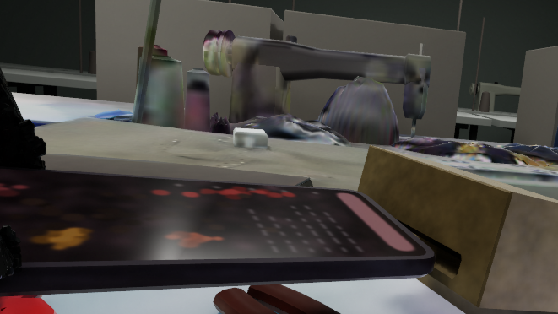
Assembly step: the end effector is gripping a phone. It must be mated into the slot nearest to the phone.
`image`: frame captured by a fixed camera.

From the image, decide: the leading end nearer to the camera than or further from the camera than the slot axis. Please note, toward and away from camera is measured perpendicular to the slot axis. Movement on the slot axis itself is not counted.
Further

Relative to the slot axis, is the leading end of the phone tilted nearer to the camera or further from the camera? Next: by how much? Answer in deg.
Nearer, 1°

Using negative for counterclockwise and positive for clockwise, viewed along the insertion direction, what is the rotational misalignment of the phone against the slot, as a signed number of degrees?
+7°

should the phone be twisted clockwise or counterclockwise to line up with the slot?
counterclockwise

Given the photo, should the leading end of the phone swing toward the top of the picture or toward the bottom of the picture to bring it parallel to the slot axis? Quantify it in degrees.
Down, 7°

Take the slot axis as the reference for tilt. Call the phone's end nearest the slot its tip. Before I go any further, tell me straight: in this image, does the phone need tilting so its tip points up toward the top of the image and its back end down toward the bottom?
No

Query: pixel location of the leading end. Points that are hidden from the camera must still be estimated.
(396, 227)

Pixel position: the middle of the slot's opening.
(405, 236)

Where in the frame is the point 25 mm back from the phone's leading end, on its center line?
(344, 226)

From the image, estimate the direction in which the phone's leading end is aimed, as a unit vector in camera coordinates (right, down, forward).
[0.84, 0.07, 0.54]

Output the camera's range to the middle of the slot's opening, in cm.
21.8 cm

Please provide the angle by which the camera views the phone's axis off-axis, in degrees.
59°

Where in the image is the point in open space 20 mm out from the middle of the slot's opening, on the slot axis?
(366, 230)

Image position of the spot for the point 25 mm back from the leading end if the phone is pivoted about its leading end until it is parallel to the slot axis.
(345, 219)

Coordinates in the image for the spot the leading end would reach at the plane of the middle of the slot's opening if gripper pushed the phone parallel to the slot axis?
(404, 229)
